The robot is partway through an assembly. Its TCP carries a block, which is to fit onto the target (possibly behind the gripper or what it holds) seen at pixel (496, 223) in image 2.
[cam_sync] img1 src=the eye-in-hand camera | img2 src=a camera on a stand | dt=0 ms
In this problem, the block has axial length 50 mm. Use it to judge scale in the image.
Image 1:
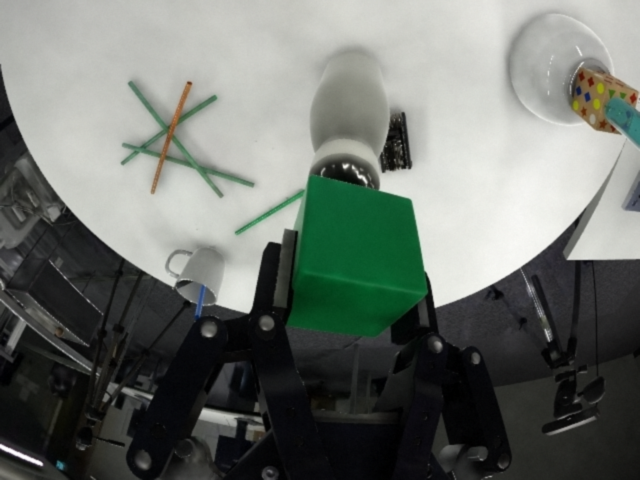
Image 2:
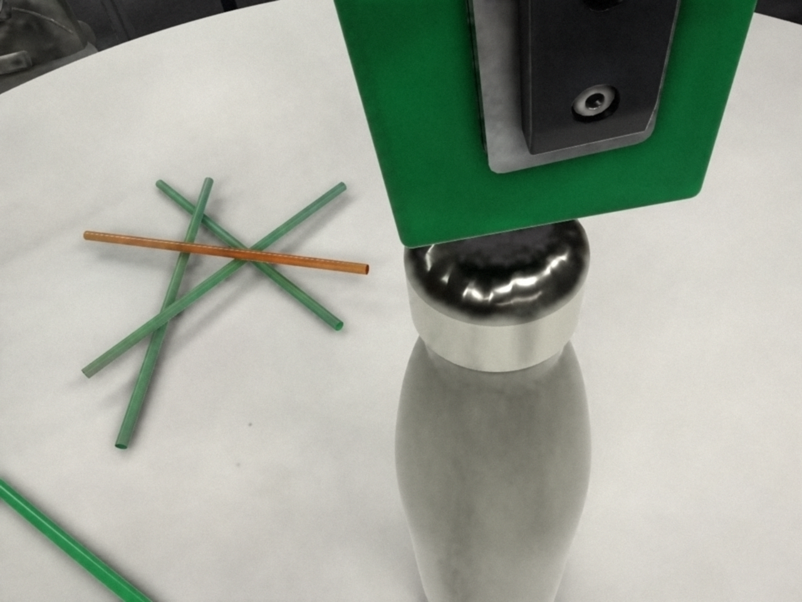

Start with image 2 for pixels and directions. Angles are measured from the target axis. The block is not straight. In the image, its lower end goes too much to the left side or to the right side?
right

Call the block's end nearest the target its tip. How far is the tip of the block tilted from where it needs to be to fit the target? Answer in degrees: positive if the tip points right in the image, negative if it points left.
+4°

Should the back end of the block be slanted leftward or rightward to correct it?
It should be slanted rightward.

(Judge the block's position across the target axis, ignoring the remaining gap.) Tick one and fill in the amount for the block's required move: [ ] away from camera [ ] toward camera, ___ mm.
Away from camera, 1.4 mm

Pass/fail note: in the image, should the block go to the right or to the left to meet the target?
To the left

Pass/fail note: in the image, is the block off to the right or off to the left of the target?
Off to the right

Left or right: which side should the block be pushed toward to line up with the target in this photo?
left

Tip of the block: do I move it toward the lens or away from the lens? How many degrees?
Toward the lens, 6°

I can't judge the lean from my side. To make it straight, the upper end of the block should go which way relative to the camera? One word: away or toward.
away
